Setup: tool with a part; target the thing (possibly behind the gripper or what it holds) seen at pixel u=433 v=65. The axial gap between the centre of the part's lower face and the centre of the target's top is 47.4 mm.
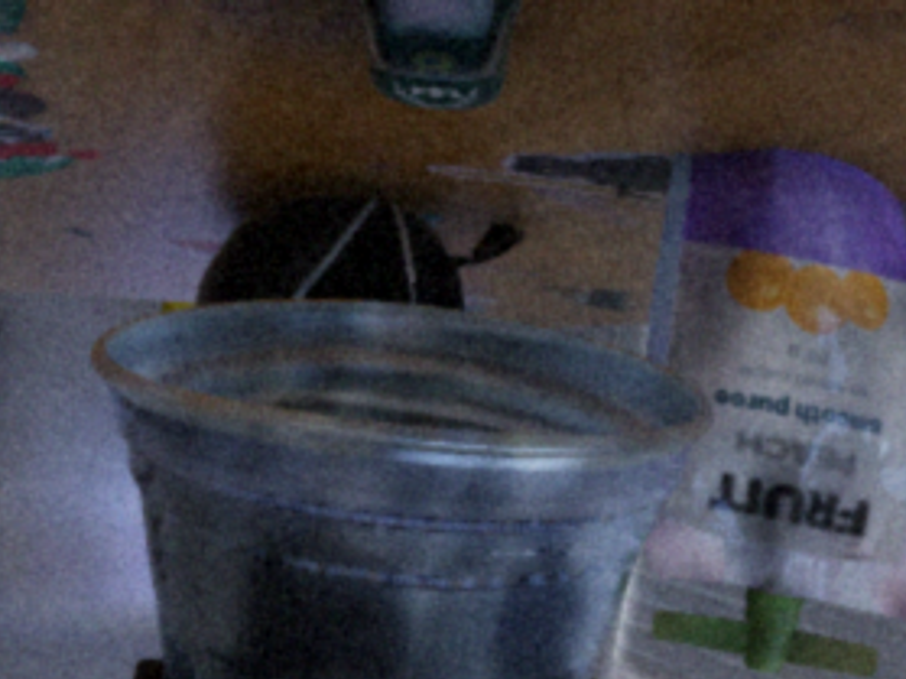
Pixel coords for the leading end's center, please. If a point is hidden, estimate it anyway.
[406, 342]

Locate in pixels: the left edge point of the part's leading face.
[110, 324]

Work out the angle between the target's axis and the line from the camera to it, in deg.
65

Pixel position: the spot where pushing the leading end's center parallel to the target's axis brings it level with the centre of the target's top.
[422, 64]

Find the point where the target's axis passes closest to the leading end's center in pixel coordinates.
[416, 343]

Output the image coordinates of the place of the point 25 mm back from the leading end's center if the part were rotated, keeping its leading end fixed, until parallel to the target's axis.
[391, 500]

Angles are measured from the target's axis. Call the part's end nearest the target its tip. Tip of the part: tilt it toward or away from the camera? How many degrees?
Away, 16°

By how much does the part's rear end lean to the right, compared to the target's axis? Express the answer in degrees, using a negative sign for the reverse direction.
0
